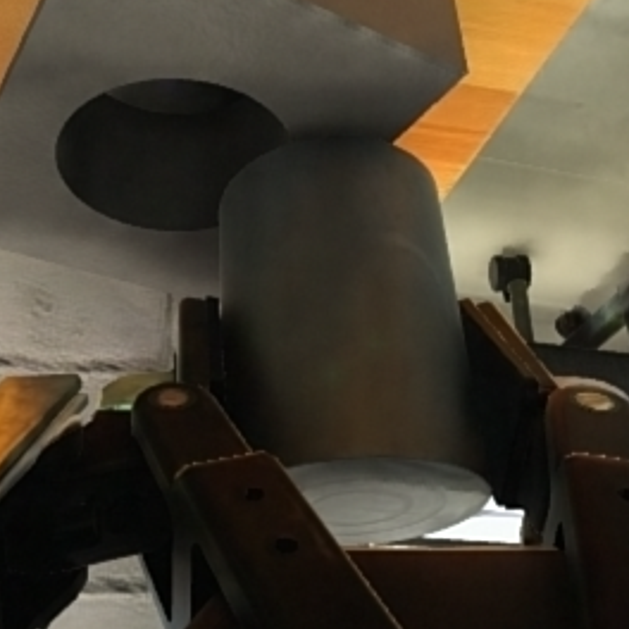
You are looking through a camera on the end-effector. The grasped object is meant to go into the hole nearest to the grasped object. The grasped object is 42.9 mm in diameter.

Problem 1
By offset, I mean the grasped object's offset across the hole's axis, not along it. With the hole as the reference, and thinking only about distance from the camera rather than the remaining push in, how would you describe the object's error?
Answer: Further from the camera than the target

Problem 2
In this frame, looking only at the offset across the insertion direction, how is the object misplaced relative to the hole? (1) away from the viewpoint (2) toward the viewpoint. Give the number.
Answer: 1

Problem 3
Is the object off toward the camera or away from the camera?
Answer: away from the camera

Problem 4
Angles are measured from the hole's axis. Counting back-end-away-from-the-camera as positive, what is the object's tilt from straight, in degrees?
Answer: -2 degrees

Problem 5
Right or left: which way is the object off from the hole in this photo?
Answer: It's off to the right.

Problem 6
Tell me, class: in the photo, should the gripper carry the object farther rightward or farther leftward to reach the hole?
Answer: It should carry it farther leftward.
